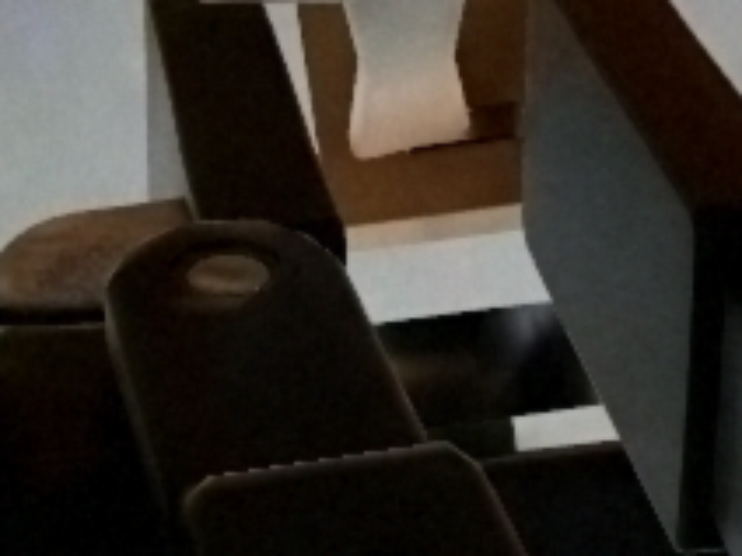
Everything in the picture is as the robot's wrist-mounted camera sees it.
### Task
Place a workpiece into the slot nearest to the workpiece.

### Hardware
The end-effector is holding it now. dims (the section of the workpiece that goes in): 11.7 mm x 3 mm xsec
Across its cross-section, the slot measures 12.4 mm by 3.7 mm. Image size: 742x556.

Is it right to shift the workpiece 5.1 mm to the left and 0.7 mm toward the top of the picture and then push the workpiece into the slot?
No. That move goes the wrong way. Twist the workpiece 8° clockwise, as seen from its rear end. Move the workpiece 5.1 mm to the right and 0.7 mm toward the top of the picture. Then push it straight in.

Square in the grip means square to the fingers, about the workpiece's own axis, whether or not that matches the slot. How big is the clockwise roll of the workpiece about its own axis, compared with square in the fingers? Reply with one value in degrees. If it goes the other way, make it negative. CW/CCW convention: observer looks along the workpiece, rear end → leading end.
-11
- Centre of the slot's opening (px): (461, 126)
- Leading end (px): (409, 132)
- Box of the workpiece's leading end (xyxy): [354, 105, 463, 159]
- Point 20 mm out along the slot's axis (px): (460, 104)
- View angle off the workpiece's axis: 6°
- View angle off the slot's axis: 6°
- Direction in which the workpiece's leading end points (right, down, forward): [0.15, 0.20, 0.97]

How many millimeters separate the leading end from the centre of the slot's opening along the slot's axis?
Hard to tell from nearly end-on: roughly 0 to 20 mm. A side view would help.
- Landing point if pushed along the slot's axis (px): (409, 135)
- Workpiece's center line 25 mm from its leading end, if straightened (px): (401, 104)
